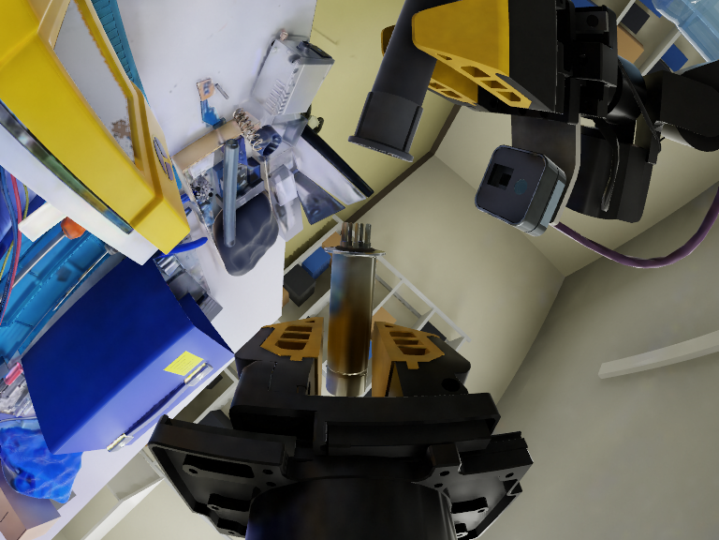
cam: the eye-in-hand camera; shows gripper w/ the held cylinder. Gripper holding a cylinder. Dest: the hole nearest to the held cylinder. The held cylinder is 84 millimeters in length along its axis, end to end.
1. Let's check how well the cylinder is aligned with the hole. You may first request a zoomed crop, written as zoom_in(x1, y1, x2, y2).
zoom_in(230, 90, 450, 310)
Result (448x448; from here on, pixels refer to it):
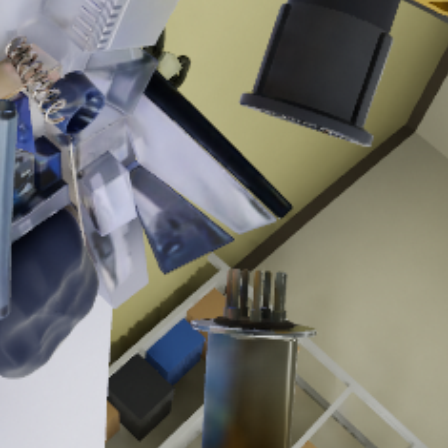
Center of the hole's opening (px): (304,124)
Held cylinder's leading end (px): (258,270)
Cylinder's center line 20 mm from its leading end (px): (251,357)
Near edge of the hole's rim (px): (305,123)
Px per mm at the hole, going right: 4.6
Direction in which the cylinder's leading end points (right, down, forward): [0.07, -0.99, -0.14]
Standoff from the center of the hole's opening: 34 mm
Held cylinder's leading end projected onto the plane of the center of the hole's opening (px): (307,125)
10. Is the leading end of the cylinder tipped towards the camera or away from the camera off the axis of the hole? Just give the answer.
Away
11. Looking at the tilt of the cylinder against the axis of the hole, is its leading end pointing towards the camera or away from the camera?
Away
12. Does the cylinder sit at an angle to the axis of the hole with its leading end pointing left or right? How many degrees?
Left, 14°
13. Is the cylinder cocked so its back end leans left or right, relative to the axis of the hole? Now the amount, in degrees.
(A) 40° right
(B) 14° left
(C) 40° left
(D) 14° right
D
